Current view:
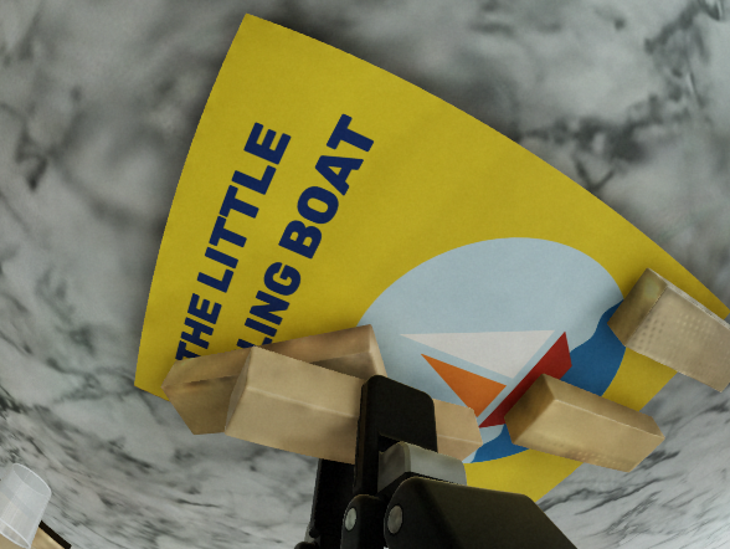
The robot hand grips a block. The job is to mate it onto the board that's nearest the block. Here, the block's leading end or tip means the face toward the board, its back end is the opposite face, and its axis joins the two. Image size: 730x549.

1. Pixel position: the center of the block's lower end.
(357, 404)
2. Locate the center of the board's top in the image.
(433, 372)
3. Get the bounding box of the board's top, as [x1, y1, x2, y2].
[136, 86, 683, 504]
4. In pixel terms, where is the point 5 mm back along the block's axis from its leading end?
(358, 418)
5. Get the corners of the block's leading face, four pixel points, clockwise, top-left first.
(252, 343), (474, 407), (432, 444), (230, 395)
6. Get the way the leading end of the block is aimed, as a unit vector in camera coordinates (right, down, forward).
[-0.11, -0.63, 0.77]
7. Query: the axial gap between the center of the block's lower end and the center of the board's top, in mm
16
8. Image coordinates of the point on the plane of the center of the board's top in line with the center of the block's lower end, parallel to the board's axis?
(359, 373)
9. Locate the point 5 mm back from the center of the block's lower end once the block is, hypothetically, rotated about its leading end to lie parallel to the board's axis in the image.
(356, 416)
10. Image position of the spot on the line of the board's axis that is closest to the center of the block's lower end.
(438, 403)
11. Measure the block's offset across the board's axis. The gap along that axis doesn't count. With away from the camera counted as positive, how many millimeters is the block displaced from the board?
-1 mm
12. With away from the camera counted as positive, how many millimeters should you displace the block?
1 mm
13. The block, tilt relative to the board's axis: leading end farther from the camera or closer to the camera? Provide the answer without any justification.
closer
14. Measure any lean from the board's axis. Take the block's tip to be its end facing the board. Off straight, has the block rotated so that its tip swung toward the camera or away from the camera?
Toward the camera
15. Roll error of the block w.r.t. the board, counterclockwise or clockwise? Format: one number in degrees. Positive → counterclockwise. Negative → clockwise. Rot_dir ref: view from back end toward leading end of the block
-2.7
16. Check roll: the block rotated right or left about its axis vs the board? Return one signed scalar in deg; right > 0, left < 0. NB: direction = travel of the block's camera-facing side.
+2.7
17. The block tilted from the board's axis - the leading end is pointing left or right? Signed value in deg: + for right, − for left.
-4.2
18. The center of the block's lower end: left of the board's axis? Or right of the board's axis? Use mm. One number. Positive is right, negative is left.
-25
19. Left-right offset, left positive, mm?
25 mm
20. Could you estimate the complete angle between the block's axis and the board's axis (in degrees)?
10.7
